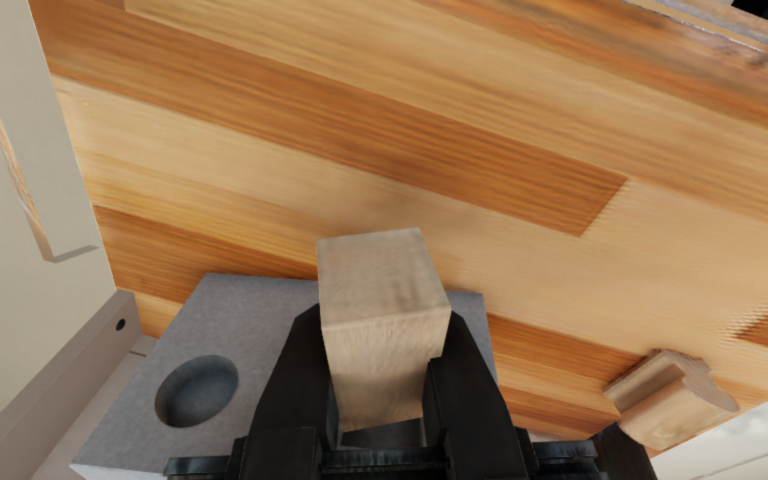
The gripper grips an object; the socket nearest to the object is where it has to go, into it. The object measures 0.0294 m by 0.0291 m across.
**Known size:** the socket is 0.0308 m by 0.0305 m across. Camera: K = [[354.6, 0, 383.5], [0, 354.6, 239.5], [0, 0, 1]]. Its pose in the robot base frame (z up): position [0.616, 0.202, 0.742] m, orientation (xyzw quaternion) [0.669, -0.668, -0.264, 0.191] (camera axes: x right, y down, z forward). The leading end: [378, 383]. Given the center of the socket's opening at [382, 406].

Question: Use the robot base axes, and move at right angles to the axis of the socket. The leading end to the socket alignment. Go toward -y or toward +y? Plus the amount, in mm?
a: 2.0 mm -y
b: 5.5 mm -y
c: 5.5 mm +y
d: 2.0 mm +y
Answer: a

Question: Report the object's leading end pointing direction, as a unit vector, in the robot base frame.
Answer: [-0.99, 0.05, -0.09]

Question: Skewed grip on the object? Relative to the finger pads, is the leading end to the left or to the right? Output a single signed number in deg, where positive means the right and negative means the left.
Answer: -0.3

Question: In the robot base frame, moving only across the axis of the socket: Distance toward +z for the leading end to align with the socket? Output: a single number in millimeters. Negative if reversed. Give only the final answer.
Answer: +1.9

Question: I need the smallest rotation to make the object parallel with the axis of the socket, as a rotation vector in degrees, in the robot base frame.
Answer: [0, 5, 0]

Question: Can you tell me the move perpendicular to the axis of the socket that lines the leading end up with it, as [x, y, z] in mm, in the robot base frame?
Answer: [-0.1, -2.0, 1.9]

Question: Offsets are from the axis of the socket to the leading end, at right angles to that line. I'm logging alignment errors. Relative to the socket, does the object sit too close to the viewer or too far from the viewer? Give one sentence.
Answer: It sits too far from the viewer.

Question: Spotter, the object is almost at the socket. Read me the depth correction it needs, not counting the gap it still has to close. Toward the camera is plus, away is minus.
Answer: +2.1 mm

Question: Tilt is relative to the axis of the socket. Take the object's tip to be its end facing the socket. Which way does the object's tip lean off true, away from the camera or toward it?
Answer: Away

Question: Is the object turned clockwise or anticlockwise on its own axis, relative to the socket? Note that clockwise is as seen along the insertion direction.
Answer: Anticlockwise

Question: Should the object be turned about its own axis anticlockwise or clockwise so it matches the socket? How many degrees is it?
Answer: Clockwise, 15.9°

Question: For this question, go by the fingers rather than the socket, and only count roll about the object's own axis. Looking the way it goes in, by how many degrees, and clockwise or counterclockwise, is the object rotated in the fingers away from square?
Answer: It's rotated 8.3° counterclockwise away from square.
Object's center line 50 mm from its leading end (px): [377, 297]
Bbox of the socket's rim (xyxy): [335, 366, 423, 454]
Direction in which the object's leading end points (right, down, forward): [-0.01, 0.73, 0.68]
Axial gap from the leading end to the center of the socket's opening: 12.5 mm
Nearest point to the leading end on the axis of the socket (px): [383, 388]
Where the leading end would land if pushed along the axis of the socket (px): [378, 400]
